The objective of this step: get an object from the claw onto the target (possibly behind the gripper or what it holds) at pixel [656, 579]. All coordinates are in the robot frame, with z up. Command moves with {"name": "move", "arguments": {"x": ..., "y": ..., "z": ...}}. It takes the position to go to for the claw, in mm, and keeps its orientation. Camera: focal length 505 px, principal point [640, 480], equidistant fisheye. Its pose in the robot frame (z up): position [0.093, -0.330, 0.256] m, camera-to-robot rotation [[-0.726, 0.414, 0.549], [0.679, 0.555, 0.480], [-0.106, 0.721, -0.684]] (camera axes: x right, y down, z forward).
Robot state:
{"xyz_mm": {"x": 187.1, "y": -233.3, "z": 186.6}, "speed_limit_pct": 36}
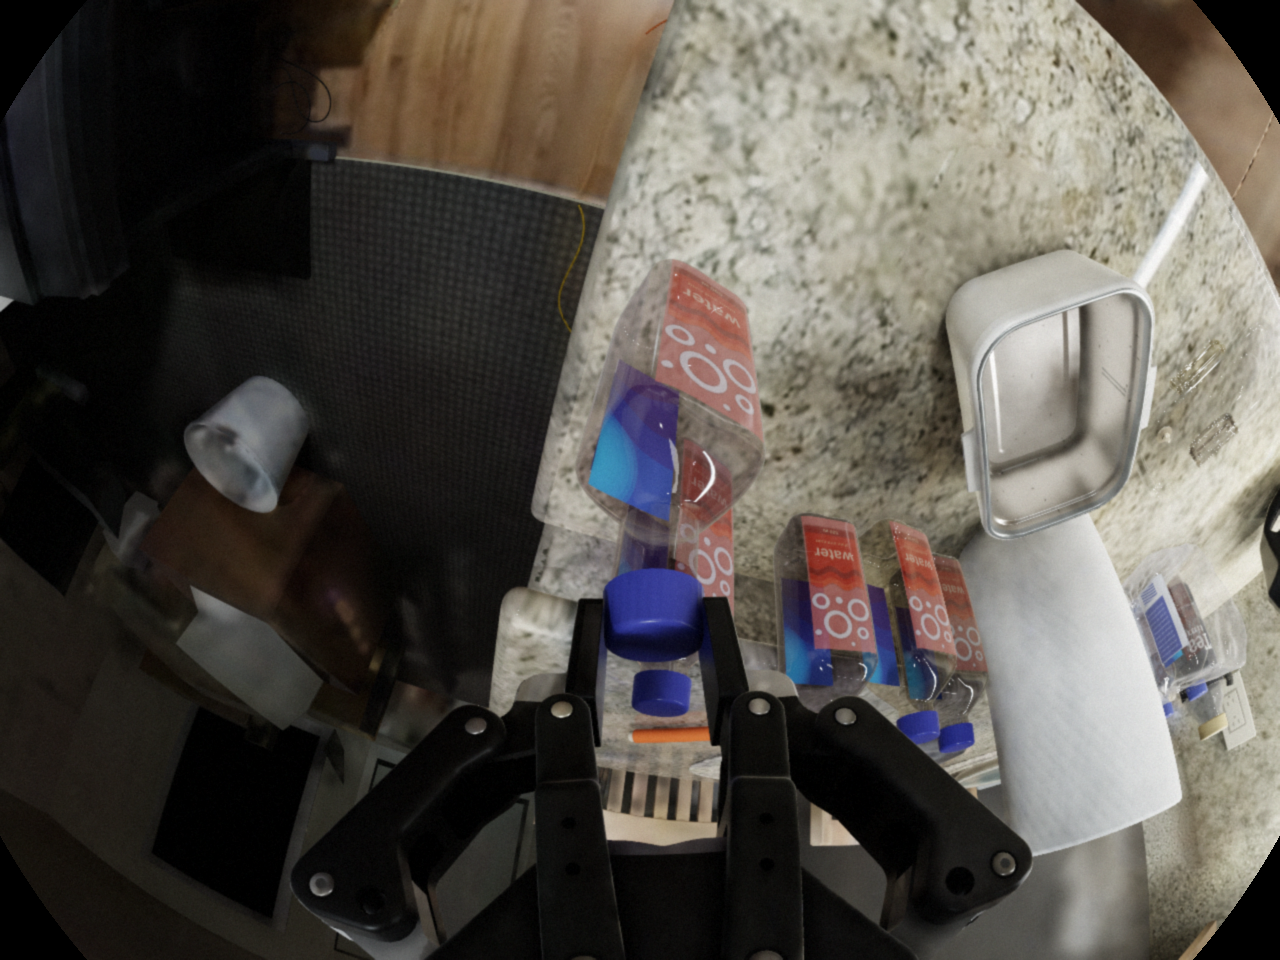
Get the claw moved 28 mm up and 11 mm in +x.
{"name": "move", "arguments": {"x": 198.1, "y": -233.3, "z": 214.6}}
